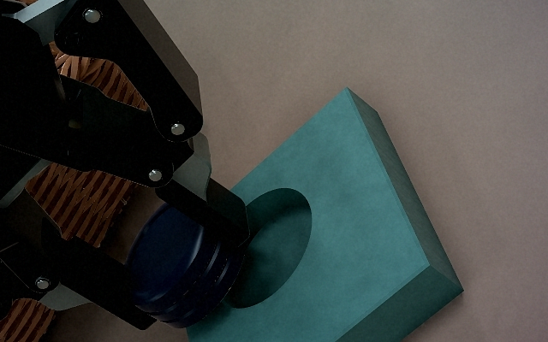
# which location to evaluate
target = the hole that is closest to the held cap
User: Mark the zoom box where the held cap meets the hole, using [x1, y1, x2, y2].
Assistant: [90, 32, 400, 342]
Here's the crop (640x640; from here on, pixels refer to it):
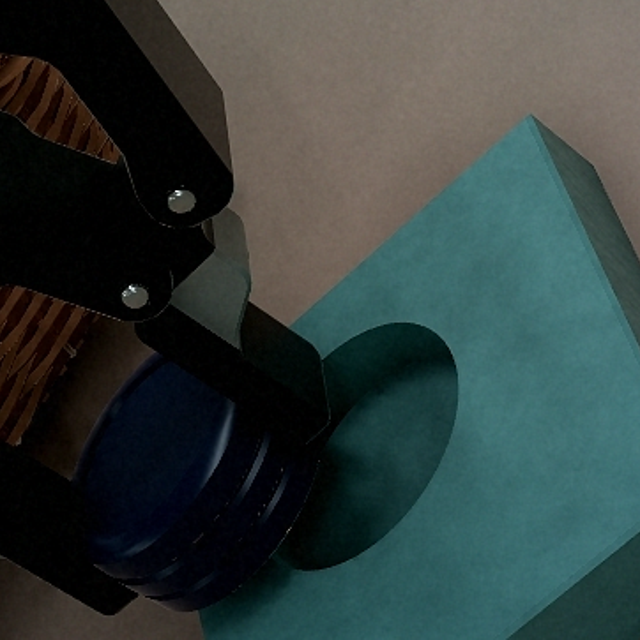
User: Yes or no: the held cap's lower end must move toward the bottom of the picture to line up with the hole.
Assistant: no
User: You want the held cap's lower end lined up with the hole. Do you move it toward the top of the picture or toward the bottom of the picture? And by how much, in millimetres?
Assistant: up, 18 mm
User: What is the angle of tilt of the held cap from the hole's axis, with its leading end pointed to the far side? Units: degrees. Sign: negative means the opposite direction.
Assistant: -5
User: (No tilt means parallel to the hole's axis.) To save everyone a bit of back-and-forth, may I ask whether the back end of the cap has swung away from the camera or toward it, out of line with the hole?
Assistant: Away
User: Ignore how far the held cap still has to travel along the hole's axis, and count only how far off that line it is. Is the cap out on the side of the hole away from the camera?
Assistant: Yes
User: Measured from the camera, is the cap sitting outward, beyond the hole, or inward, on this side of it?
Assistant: Outward
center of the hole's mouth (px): [352, 444]
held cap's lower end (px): [235, 495]
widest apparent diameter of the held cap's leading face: 264 px
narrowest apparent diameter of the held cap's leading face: 129 px
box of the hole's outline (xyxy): [251, 322, 458, 570]
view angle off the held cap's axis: 61°
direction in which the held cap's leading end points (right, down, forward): [0.71, 0.50, 0.49]
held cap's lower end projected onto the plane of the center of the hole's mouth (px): [251, 505]
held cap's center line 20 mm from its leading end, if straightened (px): [152, 442]
